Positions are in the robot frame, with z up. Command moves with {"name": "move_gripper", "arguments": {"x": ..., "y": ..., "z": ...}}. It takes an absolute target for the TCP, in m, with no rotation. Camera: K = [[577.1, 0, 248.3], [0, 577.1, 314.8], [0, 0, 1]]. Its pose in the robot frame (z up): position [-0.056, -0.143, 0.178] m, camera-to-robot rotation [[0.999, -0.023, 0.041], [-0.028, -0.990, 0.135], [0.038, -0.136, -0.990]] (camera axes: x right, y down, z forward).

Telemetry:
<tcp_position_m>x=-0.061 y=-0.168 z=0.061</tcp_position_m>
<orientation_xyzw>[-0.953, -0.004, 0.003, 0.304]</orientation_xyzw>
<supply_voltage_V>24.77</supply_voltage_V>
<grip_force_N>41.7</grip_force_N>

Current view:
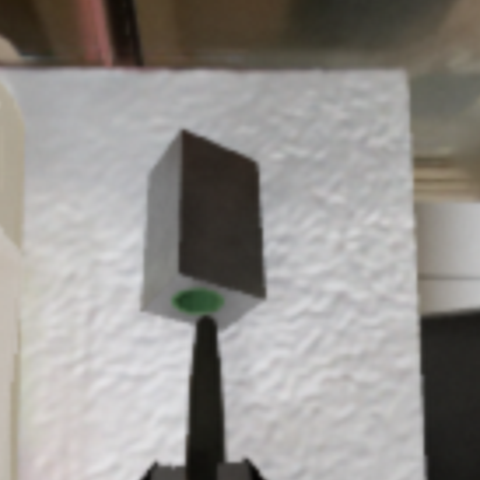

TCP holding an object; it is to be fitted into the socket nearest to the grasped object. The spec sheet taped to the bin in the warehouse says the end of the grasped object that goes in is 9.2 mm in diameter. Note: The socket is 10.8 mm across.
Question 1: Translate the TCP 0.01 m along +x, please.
{"name": "move_gripper", "arguments": {"x": -0.051, "y": -0.168, "z": 0.061}}
